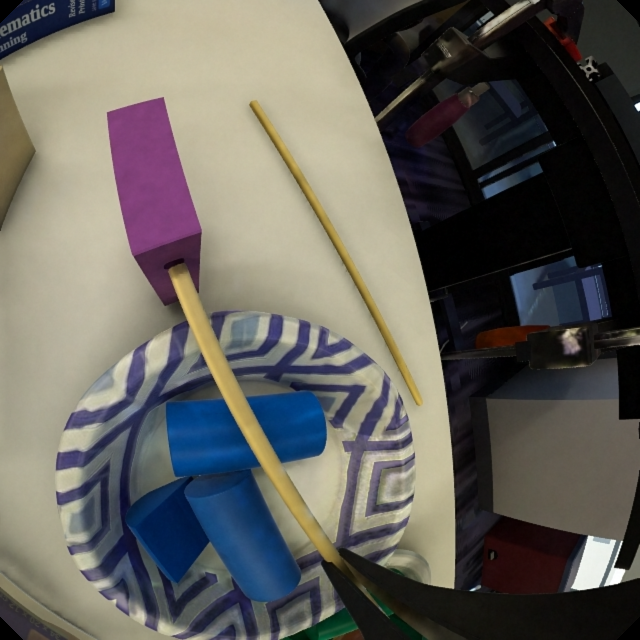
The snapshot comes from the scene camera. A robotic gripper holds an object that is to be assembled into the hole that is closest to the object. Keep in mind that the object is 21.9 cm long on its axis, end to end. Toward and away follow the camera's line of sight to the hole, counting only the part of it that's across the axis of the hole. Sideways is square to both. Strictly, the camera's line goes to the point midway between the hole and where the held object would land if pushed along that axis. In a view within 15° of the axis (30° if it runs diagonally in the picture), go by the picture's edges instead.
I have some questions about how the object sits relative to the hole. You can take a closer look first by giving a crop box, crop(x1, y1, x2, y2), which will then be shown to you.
crop(130, 240, 260, 370)
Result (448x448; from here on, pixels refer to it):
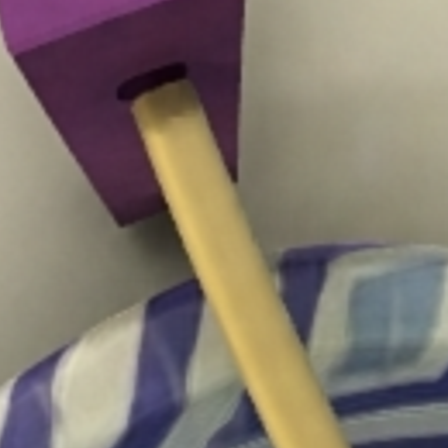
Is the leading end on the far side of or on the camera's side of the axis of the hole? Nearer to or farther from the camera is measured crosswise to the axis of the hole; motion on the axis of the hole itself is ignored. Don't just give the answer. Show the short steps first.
Leading end at (161, 95), hole at (152, 82)
Gap along the axis ≈ 2.4 mm
Pushed straight in, it lands at (152, 66)
Its miss has a component of 14.7 px towards the camera
Scale that way ≈ 3.86 px/mm
Offset = 14.7 / 3.86 = 3.8 mm
Answer: camera's side
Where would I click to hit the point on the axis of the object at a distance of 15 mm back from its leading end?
(234, 275)
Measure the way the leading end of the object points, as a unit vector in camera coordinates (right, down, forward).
[-0.42, -0.91, -0.04]
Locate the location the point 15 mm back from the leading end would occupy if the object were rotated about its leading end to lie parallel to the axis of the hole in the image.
(227, 279)
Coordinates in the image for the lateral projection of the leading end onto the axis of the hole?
(161, 109)
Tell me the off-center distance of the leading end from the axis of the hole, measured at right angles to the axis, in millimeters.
3.8 mm
